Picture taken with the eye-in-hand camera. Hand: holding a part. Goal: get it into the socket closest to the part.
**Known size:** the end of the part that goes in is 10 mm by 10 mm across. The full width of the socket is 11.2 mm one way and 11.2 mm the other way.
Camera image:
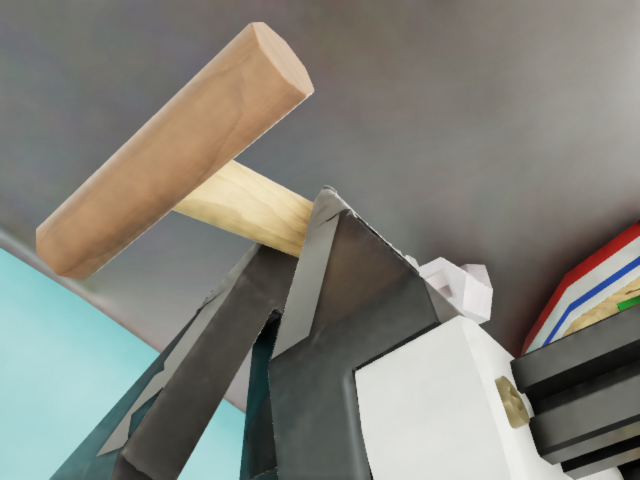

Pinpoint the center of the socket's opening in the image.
[436, 289]
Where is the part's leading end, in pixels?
[413, 279]
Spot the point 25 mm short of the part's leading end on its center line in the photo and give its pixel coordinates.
[378, 263]
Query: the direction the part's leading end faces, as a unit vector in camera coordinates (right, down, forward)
[0.58, 0.26, 0.77]
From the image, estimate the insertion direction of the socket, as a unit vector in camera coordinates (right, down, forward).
[0.54, 0.23, 0.81]
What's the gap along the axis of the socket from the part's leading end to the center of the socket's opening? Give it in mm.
32.9 mm
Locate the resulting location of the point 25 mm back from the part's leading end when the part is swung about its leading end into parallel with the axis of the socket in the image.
[382, 266]
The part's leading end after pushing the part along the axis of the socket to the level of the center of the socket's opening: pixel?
[445, 293]
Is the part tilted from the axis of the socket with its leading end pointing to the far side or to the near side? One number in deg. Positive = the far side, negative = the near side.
-4
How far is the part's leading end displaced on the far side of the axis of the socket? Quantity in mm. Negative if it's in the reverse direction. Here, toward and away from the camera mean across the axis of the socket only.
-4.1
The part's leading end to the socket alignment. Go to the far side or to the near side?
Far side
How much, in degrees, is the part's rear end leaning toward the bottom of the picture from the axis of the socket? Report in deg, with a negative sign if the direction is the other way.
0
